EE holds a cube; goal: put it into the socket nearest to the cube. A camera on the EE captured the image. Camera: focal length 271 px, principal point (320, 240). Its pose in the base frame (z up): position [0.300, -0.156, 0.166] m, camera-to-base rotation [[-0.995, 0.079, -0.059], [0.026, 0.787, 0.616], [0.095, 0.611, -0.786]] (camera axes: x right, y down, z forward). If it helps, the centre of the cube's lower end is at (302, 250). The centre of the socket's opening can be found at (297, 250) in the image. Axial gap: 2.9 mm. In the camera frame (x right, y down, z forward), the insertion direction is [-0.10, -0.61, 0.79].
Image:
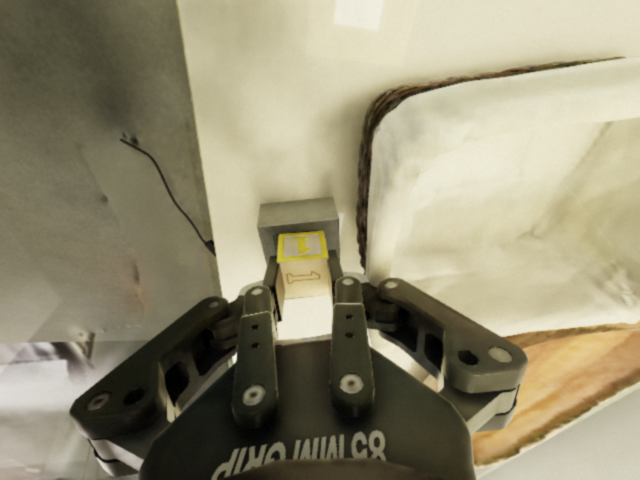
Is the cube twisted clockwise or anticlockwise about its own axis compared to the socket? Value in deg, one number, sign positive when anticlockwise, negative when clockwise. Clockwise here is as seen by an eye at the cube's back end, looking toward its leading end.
-2
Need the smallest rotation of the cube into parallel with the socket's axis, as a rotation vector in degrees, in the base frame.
[-4, -1, 0]
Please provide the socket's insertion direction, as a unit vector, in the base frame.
[0.00, 0.00, -1.00]
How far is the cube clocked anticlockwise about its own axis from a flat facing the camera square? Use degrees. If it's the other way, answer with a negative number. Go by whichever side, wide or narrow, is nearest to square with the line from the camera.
2
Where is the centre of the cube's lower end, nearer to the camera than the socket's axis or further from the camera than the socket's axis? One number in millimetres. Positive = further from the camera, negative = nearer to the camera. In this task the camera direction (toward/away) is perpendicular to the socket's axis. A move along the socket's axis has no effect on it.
-1.8
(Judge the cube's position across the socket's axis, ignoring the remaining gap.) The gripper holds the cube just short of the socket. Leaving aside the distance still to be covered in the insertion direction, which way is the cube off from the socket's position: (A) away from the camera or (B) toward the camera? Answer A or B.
B
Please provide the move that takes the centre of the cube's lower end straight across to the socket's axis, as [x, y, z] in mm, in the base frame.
[3.5, 1.7, 0.0]
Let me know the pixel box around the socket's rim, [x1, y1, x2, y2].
[271, 229, 321, 268]
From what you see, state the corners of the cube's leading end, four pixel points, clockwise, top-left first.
(278, 233), (323, 230), (325, 265), (283, 269)
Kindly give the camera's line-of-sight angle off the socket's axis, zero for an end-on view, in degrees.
40
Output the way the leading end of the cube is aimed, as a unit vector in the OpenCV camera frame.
[-0.08, -0.55, 0.83]
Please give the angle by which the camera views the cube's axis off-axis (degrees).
36
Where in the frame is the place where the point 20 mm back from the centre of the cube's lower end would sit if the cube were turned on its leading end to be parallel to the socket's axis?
(304, 270)
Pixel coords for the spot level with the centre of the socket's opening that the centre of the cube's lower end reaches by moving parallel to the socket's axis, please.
(302, 247)
